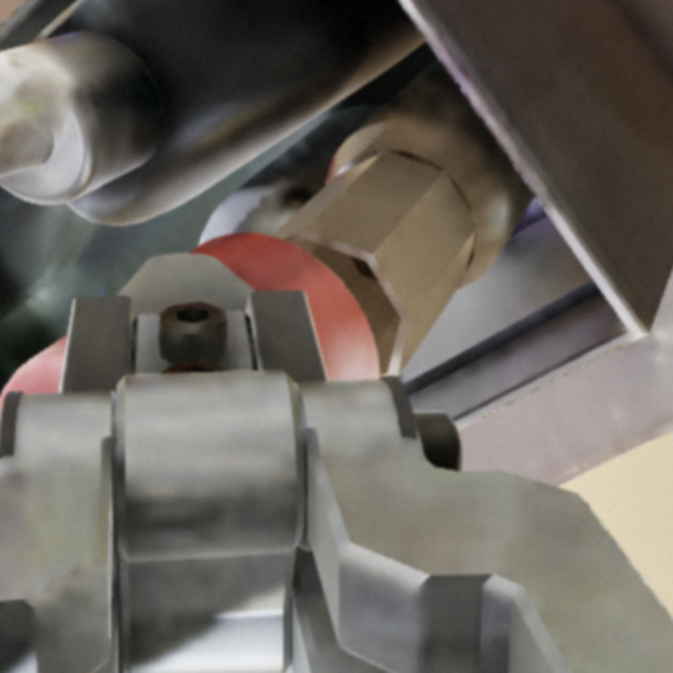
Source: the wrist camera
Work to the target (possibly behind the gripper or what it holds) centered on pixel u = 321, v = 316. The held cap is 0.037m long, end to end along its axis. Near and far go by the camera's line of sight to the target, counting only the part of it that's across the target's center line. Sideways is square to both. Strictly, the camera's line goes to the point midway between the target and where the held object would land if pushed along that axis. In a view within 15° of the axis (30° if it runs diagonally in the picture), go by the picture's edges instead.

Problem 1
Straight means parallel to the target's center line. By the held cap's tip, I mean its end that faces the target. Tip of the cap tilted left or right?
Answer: Right
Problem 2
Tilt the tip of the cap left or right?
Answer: Left
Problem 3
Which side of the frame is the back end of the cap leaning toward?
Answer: Left
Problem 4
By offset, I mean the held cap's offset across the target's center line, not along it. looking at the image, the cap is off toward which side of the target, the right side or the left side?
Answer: the left side
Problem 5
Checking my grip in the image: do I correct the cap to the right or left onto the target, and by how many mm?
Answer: Right, 2.6 mm
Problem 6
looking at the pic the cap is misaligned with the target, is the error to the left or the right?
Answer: to the left
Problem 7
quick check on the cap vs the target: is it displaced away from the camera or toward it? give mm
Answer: toward the camera, 3.0 mm
